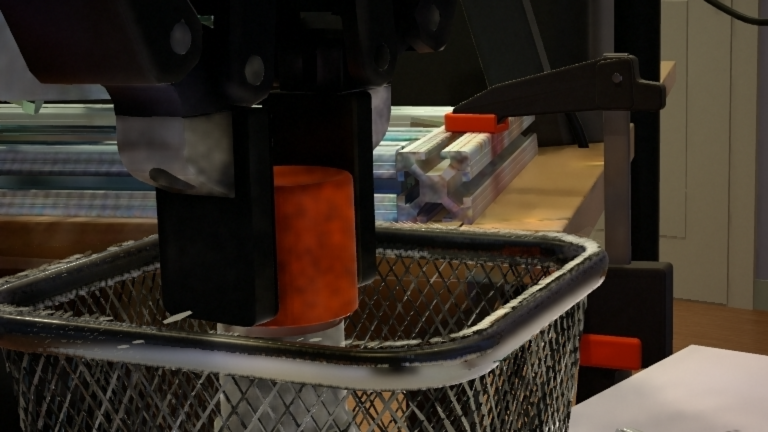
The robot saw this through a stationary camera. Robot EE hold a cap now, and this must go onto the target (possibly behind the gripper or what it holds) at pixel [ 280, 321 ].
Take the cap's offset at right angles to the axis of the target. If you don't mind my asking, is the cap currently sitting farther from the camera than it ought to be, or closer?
closer

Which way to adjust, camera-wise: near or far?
Far.

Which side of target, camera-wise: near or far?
Near.

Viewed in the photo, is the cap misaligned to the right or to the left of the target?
Right
